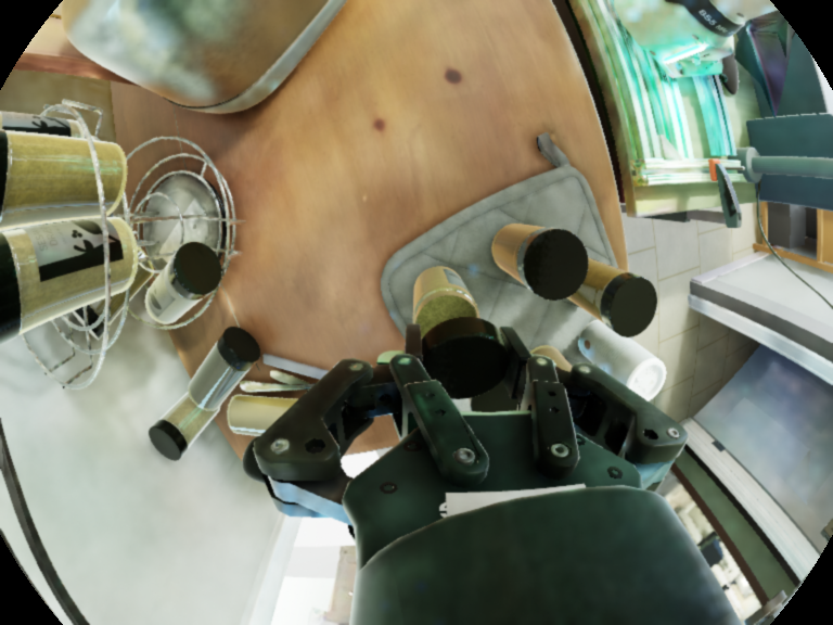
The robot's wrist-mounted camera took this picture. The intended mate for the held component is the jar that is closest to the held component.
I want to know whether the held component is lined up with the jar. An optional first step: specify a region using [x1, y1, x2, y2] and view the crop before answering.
[380, 280, 540, 440]
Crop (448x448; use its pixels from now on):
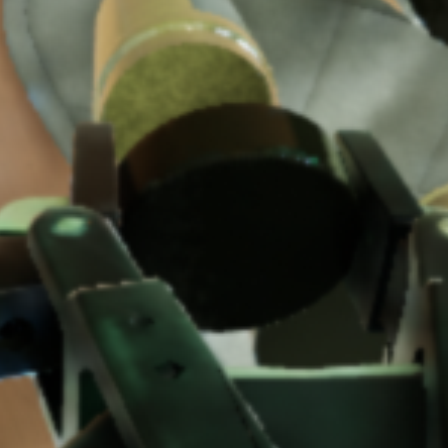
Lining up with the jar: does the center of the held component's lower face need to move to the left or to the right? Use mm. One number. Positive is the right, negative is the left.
-4
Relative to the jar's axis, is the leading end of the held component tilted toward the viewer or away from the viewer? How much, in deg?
toward, 17.8°
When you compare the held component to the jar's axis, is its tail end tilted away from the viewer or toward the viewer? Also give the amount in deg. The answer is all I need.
away, 17.8°
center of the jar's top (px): (188, 118)
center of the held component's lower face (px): (228, 199)
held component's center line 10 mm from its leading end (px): (236, 238)
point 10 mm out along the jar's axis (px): (192, 134)
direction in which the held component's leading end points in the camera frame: [-0.04, -0.59, 0.81]
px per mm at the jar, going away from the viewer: 4.2
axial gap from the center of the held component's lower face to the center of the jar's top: 43 mm
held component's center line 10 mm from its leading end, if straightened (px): (234, 224)
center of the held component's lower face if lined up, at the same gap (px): (207, 200)
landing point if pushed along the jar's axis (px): (205, 117)
